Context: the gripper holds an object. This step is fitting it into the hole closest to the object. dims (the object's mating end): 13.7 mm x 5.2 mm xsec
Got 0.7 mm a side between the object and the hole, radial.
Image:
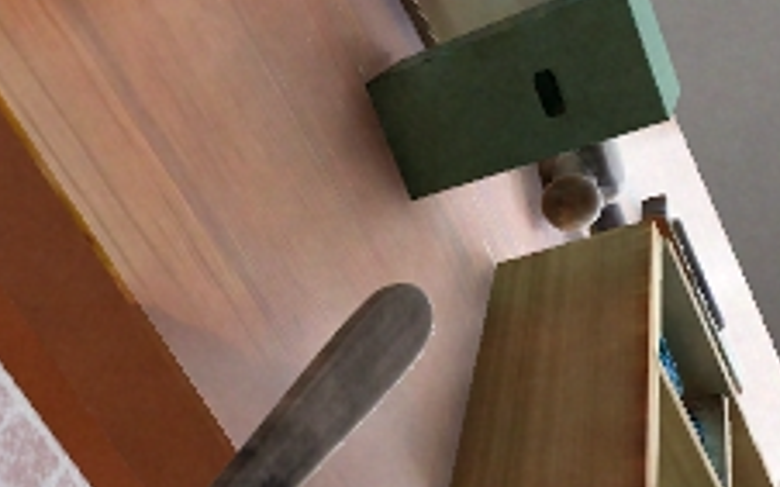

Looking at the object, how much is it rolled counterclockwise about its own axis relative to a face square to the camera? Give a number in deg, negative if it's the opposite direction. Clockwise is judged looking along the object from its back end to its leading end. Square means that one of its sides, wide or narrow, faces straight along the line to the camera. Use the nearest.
-28
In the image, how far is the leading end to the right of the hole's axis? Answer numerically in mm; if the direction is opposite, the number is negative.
6.5
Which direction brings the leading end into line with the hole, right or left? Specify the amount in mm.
Left, 6.5 mm
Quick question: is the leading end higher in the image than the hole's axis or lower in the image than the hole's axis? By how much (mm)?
Higher, 3.8 mm
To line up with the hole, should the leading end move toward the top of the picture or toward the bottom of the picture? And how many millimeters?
Down, 3.8 mm
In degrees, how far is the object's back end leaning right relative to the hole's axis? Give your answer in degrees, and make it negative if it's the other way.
-14
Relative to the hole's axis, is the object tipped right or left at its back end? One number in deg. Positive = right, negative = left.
-14
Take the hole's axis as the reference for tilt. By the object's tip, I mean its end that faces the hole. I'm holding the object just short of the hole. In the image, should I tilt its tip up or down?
Down
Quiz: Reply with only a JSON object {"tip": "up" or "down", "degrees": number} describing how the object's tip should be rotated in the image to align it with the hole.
{"tip": "down", "degrees": 20}
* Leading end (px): [420, 297]
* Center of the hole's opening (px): [549, 93]
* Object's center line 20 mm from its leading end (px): [356, 369]
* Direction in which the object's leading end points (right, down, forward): [0.66, -0.60, 0.46]
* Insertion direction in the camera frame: [0.49, -0.37, 0.79]
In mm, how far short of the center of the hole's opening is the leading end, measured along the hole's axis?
Unclear at this size: about 162 to 199 mm. A closer look would settle it.
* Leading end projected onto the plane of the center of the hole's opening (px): [573, 84]
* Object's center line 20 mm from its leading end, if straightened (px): [386, 344]
